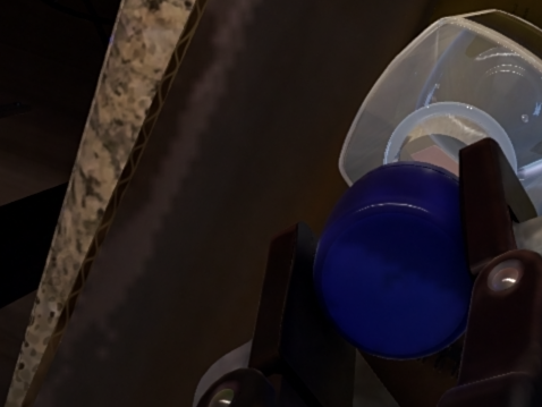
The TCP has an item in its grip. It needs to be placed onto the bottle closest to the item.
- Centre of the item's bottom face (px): [412, 234]
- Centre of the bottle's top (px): [437, 184]
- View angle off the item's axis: 23 degrees
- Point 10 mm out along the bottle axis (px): [429, 194]

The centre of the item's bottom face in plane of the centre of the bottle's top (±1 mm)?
No
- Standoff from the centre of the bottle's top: 33.6 mm
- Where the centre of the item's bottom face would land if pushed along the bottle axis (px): [441, 196]
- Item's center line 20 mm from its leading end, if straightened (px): [390, 264]

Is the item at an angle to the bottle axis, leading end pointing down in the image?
No

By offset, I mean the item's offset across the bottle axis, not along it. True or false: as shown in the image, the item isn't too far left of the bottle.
True

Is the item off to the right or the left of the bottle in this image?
The right

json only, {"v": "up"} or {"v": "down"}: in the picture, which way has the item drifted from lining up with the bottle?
{"v": "down"}
